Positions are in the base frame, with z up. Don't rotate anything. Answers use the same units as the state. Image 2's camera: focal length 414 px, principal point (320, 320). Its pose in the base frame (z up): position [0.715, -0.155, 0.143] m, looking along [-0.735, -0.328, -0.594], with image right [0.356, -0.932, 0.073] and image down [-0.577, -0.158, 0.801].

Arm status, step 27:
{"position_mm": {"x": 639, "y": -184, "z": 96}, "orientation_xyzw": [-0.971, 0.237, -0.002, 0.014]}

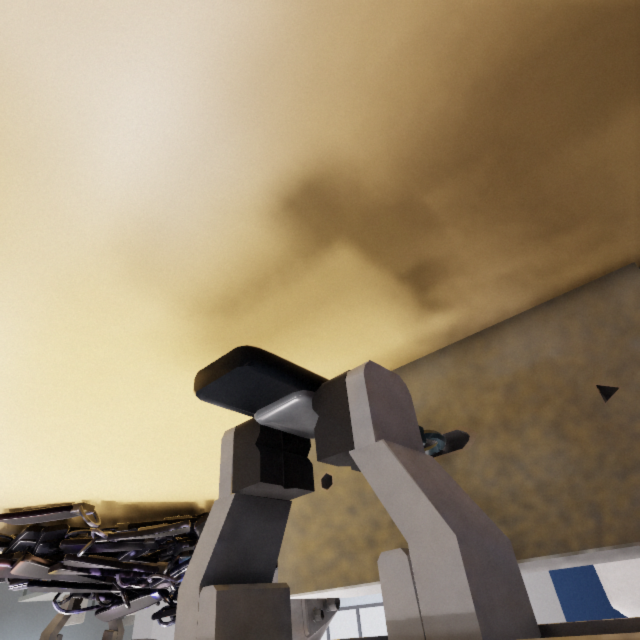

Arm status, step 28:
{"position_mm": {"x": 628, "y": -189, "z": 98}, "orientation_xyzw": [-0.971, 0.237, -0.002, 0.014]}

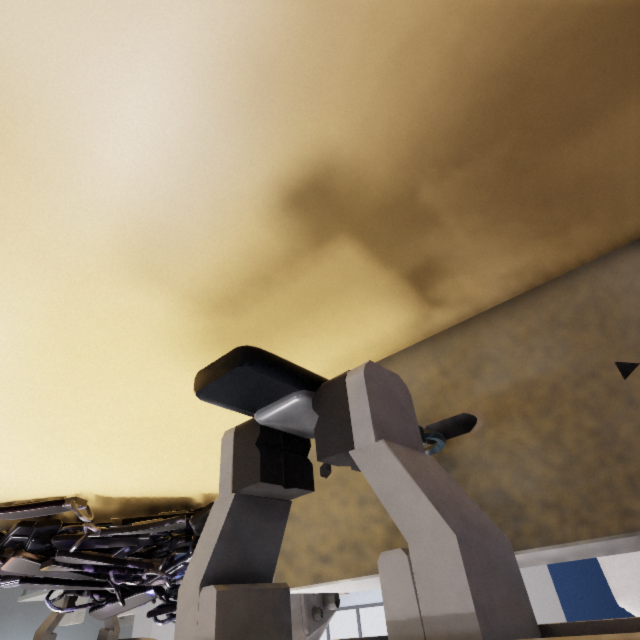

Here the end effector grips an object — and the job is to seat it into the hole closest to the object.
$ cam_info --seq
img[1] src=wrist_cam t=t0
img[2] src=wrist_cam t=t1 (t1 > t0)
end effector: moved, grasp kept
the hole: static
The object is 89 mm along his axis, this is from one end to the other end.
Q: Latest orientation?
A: [-0.971, 0.237, -0.002, 0.014]

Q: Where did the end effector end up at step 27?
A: {"x": 639, "y": -184, "z": 96}

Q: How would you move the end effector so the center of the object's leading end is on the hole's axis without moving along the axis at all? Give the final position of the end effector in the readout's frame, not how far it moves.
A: {"x": 634, "y": -192, "z": 91}
